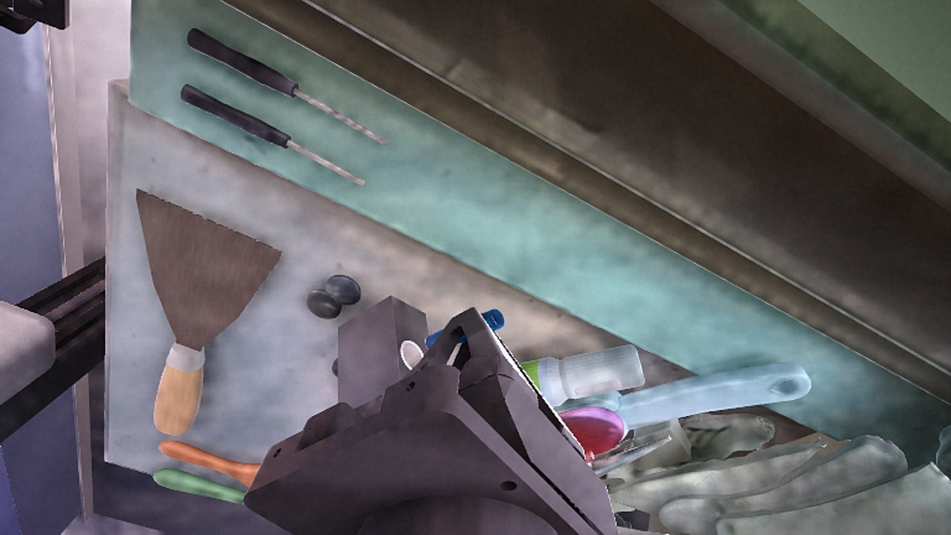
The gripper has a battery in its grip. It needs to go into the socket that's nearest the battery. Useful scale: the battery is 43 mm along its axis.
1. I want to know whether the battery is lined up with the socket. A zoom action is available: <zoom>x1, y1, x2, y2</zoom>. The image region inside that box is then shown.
<zoom>370, 280, 500, 410</zoom>
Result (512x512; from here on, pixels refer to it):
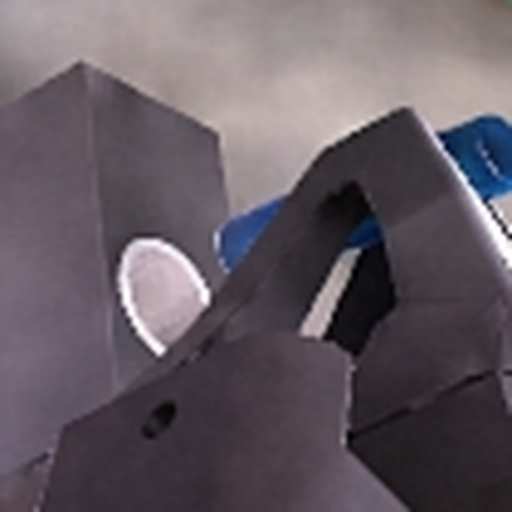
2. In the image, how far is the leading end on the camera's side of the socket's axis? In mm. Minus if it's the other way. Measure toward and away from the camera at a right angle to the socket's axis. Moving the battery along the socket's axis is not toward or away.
1.4
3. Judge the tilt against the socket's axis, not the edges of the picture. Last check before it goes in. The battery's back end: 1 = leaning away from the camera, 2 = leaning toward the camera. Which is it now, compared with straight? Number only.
2
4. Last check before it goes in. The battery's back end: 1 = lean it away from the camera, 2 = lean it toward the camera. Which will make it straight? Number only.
1
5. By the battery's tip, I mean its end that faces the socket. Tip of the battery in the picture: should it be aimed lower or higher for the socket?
lower
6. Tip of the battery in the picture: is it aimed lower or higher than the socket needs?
higher
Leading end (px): [240, 252]
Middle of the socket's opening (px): [168, 300]
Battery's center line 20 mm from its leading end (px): [358, 207]
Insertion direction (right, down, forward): [-0.82, 0.48, 0.32]
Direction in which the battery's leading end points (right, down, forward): [-0.80, 0.38, 0.46]
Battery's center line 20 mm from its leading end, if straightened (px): [361, 189]
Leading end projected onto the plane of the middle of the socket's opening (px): [159, 295]
